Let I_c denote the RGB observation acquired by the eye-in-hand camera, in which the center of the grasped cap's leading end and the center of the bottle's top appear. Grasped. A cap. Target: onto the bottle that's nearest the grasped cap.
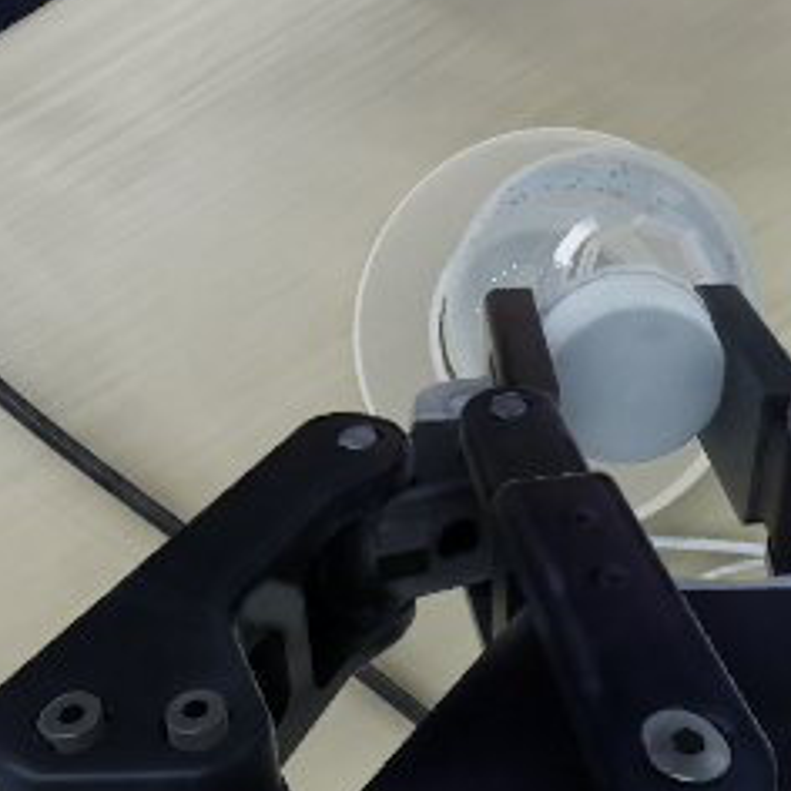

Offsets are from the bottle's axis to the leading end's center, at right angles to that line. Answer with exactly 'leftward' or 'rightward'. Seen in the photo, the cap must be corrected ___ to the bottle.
rightward
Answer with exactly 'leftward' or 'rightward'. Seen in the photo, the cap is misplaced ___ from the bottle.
leftward
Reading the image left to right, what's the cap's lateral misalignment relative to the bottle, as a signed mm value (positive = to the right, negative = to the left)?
-7.0 mm
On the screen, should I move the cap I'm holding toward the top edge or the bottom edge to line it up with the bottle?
top
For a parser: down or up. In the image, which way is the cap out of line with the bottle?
down
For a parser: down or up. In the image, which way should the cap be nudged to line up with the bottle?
up
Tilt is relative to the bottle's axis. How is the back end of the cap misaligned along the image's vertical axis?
Tilted down
